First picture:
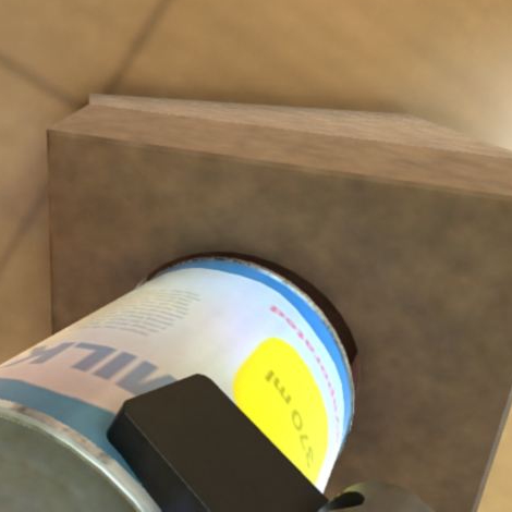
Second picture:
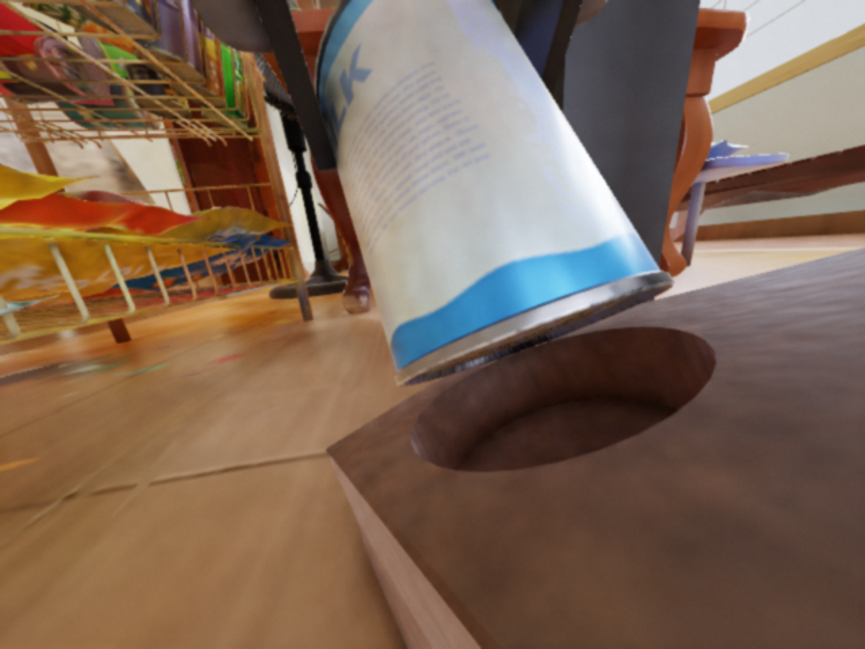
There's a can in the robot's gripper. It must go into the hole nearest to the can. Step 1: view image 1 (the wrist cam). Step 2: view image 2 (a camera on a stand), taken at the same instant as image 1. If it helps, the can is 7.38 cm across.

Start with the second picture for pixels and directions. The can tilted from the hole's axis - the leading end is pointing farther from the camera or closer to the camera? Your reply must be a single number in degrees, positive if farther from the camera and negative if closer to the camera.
-15
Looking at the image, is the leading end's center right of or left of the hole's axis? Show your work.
Leading end at (517, 346), hole at (529, 379)
Gap along the axis ≈ 10.1 mm
Pushed straight in, it lands at (531, 377)
Its miss has a component of 3.2 px right
Scale that way ≈ 3.51 px/mm
Offset = 3.2 / 3.51 = 0.9 mm
Answer: right
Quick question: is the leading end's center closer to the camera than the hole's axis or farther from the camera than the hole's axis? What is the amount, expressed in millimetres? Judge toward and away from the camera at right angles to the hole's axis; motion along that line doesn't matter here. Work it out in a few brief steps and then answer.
The second picture: leading end at (517, 346), hole at (529, 379)
The first picture: leading end at (226, 378), hole at (232, 362)
Let g be the gap along the axis, d the offset away from the second picture's camera, and s the offset to the right in the second picture
s ≈ 0.9 mm
In the second picture it looks 9.9 mm out along the axis: 0.95 g + 0.33 d = 9.9
In the first picture it looks -0.2 mm across the axis (right is positive): -0.79 d + 0.61 s = -0.2
Solving: g = 10.1 mm, d = 0.9 mm
Answer: farther, 0.9 mm
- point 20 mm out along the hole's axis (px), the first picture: (218, 404)
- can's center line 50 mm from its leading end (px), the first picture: (150, 464)
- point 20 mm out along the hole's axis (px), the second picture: (501, 318)
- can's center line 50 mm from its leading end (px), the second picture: (460, 211)
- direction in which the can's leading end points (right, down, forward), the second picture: [0.32, 0.92, -0.25]
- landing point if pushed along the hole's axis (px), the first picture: (232, 359)
